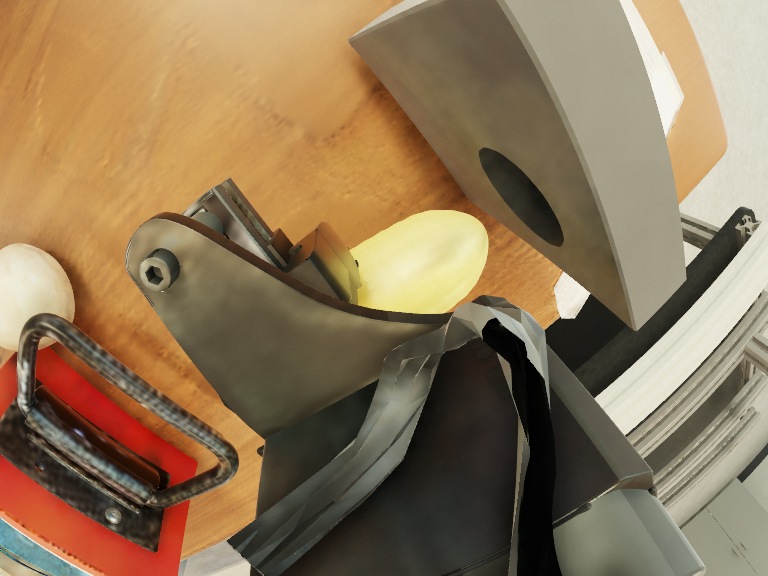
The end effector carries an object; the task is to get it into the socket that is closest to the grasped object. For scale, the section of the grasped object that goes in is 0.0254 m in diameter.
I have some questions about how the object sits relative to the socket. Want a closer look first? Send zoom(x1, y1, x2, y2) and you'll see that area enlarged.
zoom(280, 130, 580, 430)
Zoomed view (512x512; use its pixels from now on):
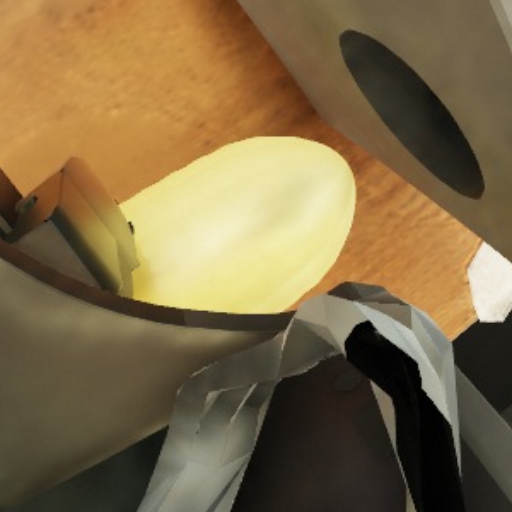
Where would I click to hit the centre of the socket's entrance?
(410, 115)
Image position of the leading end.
(347, 163)
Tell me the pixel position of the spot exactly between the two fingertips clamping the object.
(106, 285)
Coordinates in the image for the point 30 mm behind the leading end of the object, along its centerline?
(193, 266)
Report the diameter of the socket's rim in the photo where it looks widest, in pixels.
215 px
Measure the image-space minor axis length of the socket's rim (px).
57 px
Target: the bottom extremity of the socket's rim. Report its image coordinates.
(477, 199)
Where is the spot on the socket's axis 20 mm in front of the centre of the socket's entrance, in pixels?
(302, 207)
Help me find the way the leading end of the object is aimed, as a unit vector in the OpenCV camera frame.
[0.81, -0.55, -0.20]
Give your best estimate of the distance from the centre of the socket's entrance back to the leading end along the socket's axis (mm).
9 mm
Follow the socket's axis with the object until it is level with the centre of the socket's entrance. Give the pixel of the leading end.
(388, 128)
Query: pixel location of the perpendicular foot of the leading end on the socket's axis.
(362, 156)
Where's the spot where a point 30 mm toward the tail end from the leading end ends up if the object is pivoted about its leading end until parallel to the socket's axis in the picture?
(204, 283)
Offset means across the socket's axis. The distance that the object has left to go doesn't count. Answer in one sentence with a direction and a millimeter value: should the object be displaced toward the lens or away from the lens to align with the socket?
It should be displaced 15 mm toward the lens.
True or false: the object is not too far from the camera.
False
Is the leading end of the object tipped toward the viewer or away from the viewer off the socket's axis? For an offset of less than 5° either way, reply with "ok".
ok
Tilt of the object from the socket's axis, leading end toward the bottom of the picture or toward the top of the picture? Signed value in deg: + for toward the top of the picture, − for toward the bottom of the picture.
-6.2
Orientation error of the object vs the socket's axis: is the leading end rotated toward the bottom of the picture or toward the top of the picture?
down
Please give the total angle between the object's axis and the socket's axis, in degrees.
6.9°
